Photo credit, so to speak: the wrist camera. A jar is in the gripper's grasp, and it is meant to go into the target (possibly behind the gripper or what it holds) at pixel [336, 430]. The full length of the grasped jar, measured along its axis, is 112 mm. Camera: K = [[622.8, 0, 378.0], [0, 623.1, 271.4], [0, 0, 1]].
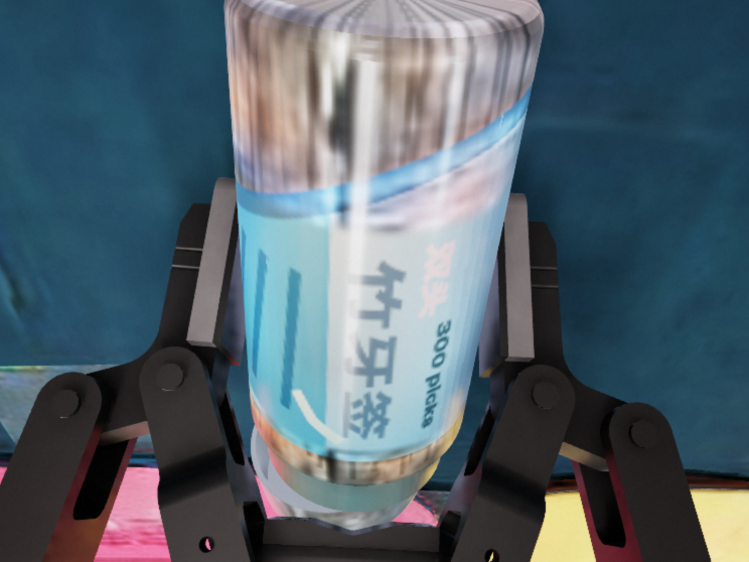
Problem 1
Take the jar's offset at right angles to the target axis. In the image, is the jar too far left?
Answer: No
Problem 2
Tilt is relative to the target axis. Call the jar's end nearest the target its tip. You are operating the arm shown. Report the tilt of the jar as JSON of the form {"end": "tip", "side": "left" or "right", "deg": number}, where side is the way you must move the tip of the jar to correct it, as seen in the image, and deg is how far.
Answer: {"end": "tip", "side": "right", "deg": 10}
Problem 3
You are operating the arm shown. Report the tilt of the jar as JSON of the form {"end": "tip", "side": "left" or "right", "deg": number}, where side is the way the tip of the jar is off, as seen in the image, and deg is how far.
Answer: {"end": "tip", "side": "left", "deg": 10}
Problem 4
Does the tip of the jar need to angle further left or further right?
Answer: Further right
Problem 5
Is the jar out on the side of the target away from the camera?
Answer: No
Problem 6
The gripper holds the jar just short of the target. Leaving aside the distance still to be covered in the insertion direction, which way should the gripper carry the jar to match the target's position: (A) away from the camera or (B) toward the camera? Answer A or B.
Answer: A
